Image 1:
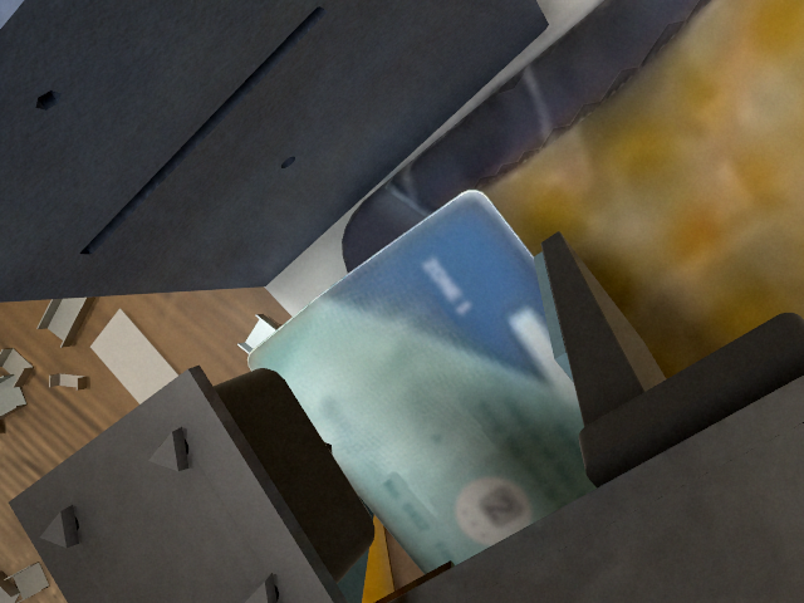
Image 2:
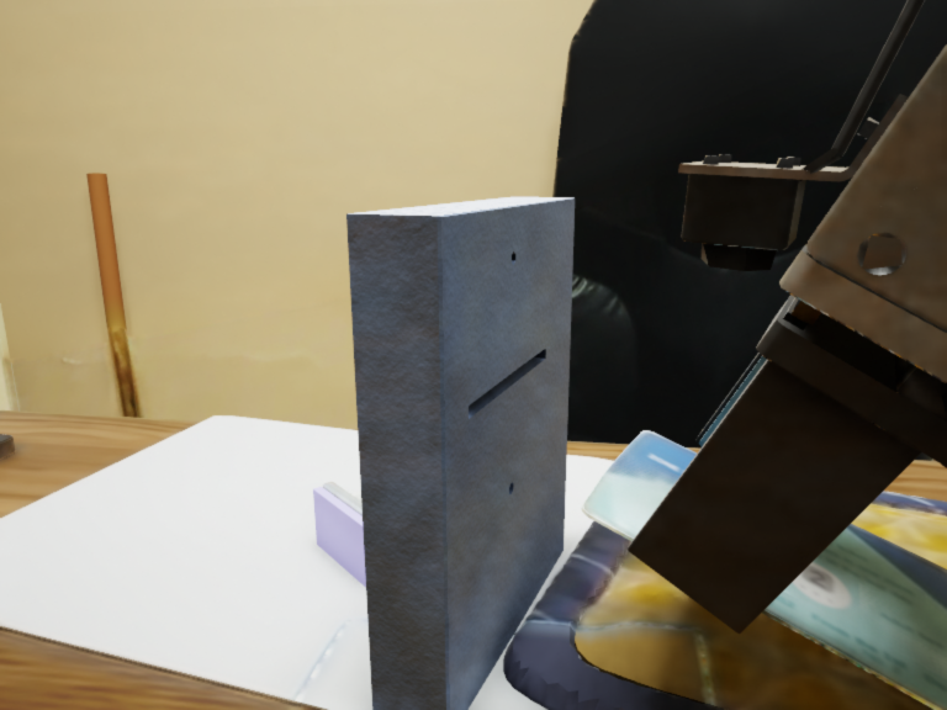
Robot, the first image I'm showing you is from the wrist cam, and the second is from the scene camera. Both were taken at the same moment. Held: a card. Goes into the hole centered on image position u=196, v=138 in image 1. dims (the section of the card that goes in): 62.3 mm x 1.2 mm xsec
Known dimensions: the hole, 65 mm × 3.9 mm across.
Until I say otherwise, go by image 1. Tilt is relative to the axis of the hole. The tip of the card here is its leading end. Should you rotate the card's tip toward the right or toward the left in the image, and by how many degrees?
Toward the right, 2°
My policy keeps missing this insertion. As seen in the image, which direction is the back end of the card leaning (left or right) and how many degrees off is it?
Right, 2 degrees
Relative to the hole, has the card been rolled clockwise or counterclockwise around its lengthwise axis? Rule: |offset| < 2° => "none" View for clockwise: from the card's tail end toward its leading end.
none
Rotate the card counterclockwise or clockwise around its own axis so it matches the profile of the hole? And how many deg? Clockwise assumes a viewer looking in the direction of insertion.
Clockwise, 2°
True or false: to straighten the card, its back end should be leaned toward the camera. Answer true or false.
true
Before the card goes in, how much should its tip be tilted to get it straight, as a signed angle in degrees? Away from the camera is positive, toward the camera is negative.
+18°
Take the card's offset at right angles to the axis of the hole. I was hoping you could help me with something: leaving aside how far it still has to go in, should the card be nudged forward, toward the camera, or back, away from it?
forward
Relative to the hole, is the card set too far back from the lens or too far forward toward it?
Too far back from the lens, 21.0 mm.
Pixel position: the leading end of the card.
(348, 272)
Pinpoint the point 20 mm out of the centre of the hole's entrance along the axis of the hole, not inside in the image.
(260, 223)
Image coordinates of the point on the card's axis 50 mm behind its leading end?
(498, 458)
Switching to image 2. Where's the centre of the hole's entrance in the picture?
(512, 378)
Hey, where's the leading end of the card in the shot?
(612, 462)
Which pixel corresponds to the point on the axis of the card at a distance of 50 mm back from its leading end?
(781, 549)
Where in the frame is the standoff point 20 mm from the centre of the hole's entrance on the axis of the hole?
(576, 386)
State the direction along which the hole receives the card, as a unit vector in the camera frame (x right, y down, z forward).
[-0.91, -0.10, 0.39]
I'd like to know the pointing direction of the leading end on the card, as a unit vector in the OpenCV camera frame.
[-0.84, -0.41, 0.36]
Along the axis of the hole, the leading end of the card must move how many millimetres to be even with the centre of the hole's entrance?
31.8 mm
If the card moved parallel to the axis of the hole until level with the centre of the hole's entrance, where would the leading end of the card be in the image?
(512, 446)
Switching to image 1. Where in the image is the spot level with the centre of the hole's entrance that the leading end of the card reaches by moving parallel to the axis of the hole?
(257, 153)
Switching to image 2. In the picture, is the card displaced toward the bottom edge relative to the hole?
Yes
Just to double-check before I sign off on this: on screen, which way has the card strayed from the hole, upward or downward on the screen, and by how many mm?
Downward, 20.7 mm
